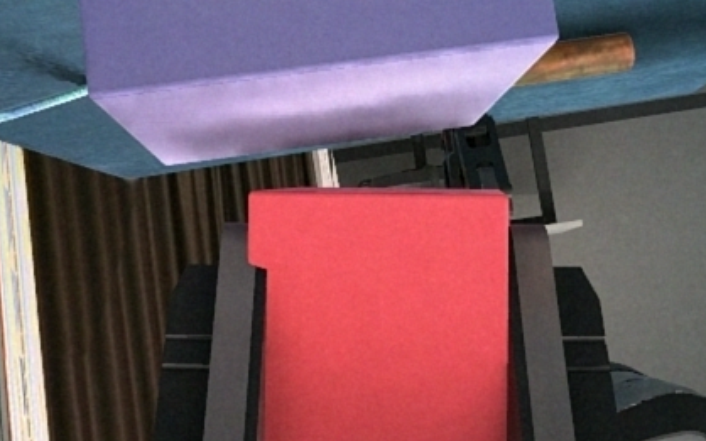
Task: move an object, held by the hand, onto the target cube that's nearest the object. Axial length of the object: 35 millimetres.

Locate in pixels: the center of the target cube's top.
(323, 115)
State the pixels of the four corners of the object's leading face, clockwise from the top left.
(247, 190), (298, 186), (501, 189), (509, 194)
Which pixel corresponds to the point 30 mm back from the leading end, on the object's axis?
(386, 386)
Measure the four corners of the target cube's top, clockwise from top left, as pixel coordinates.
(84, 99), (564, 39), (475, 126), (162, 166)
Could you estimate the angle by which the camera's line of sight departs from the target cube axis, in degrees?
79°
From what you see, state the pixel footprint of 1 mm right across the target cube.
7.6
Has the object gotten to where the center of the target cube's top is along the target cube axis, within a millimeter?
No
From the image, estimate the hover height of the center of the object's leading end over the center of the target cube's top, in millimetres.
9.0 mm
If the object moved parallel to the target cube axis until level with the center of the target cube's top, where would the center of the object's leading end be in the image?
(379, 132)
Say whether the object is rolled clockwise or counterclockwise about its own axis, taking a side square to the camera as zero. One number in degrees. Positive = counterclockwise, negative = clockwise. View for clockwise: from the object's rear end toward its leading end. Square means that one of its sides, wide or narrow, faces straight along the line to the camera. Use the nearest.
6
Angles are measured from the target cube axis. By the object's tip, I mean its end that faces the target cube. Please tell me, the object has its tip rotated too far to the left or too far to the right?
Too far to the right.
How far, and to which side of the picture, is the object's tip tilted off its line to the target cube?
9° to the right
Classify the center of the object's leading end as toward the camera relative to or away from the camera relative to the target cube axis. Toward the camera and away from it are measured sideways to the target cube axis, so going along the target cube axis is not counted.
Away
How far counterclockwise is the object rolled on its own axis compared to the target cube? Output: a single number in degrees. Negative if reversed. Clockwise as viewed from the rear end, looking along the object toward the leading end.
11
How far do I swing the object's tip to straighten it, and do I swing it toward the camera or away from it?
7°, away from the camera
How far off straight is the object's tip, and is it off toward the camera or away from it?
7°, toward the camera
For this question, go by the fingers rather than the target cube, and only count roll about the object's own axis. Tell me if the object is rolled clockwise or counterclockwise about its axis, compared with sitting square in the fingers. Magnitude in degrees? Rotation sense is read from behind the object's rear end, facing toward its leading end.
Counterclockwise, 9°
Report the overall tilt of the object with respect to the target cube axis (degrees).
11°
